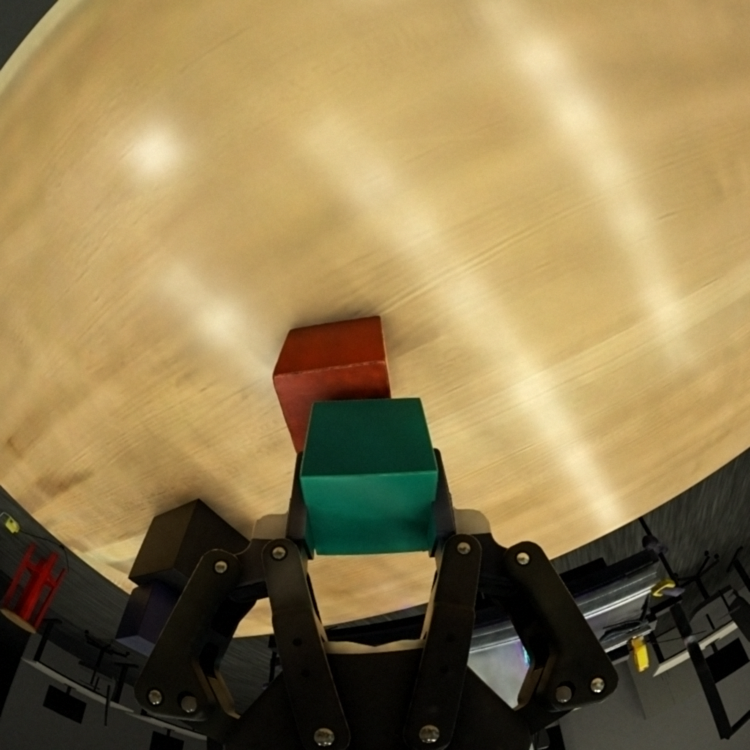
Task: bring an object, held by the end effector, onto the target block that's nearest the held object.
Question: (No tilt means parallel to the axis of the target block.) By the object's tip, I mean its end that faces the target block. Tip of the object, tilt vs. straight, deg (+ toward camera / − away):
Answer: -2°

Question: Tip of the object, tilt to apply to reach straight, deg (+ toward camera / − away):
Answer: 2°

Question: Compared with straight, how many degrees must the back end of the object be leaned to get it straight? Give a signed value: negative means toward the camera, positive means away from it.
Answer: +2°

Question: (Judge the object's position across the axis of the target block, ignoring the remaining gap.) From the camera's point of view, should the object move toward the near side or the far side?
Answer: Toward the near side.

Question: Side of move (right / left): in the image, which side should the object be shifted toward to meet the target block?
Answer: Left

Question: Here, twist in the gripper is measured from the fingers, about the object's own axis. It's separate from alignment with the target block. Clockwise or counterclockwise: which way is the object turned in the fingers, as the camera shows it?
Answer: counterclockwise

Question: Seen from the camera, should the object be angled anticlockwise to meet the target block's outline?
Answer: Yes

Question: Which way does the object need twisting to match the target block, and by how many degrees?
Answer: Counterclockwise, 6°
